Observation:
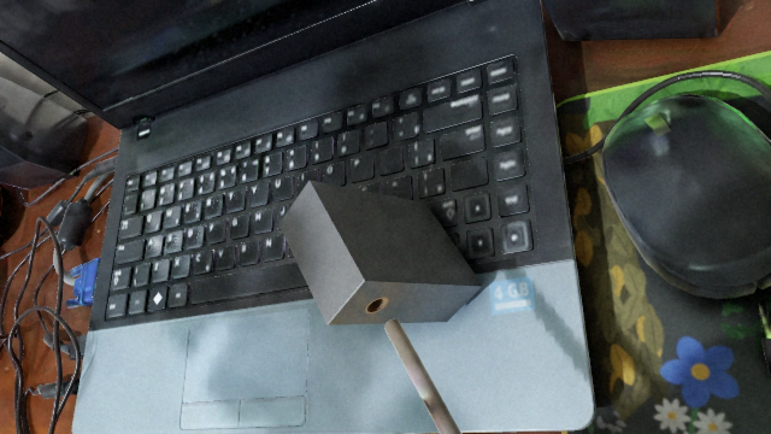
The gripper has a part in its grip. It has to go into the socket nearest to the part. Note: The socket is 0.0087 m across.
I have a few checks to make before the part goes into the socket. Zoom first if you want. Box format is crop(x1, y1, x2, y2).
crop(310, 260, 440, 390)
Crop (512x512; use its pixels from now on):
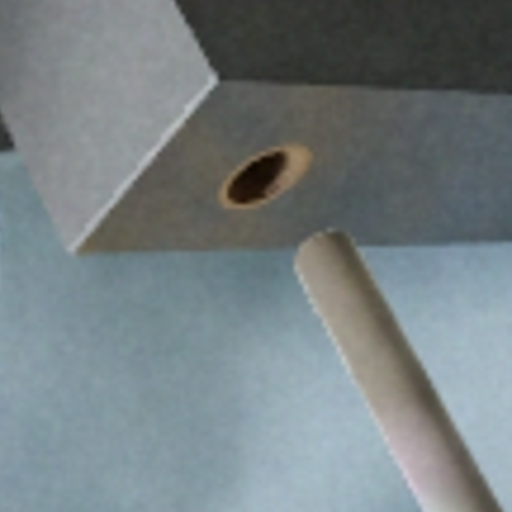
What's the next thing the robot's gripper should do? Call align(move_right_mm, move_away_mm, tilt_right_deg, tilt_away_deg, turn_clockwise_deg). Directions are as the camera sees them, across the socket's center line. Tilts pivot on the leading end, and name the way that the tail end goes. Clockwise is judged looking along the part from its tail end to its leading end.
align(-1.5, 4.3, 1, 1, 0)
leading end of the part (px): [318, 244]
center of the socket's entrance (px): [265, 177]
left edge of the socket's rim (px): [227, 198]
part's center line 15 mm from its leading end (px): [387, 370]
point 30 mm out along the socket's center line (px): [401, 423]
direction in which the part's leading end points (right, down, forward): [-0.43, -0.70, 0.56]
